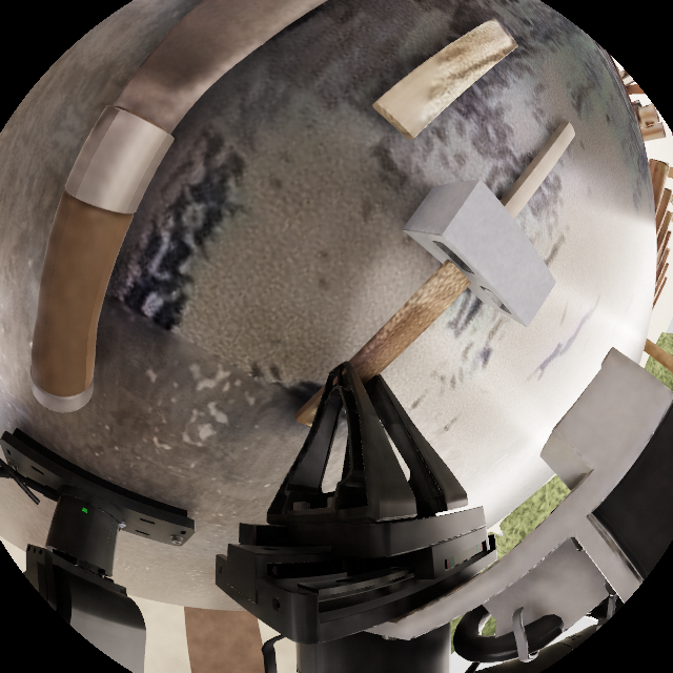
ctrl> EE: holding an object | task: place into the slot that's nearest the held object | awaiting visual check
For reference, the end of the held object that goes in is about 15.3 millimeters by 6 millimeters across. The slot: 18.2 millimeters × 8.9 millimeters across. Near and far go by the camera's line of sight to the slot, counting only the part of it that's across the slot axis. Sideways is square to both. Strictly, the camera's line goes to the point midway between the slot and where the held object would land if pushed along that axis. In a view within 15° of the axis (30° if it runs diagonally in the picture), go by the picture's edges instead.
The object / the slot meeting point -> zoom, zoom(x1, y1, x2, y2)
zoom(360, 180, 550, 370)
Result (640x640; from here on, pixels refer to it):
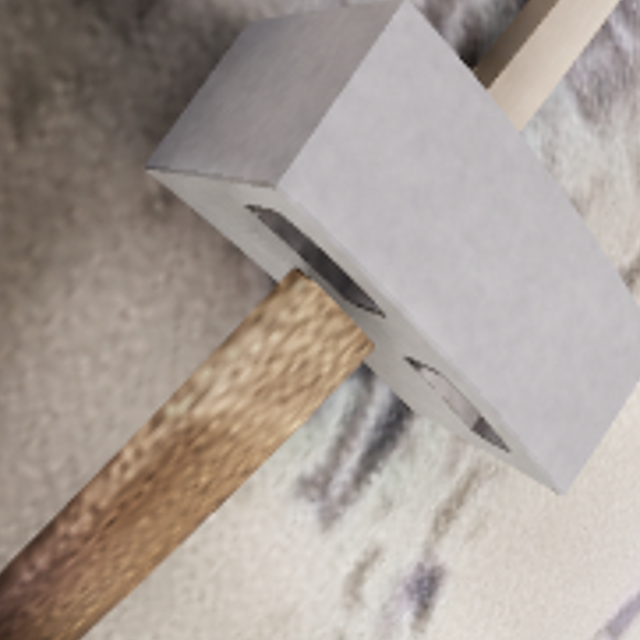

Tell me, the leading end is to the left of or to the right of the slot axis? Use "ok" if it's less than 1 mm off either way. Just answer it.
Right

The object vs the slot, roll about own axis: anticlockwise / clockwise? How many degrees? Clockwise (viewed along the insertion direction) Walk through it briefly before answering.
Across its leading end, its midline runs from (304, 272) to (369, 339)
Matched to the slot, that would run from (300, 268) to (373, 343)
So it's rolled about 9° clockwise
Final answer: 9° clockwise

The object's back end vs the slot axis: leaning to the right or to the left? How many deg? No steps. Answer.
8° left

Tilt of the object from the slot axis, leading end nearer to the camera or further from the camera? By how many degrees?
9° nearer

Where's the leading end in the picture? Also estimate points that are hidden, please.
(338, 307)

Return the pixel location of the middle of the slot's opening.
(319, 261)

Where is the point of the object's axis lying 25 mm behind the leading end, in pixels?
(202, 448)

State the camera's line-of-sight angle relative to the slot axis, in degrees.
78

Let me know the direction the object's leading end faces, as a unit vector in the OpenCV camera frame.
[0.60, -0.67, -0.45]

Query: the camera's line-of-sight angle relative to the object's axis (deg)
89

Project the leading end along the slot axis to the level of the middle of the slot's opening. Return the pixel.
(348, 292)

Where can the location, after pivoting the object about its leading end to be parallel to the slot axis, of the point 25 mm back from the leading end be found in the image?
(220, 468)
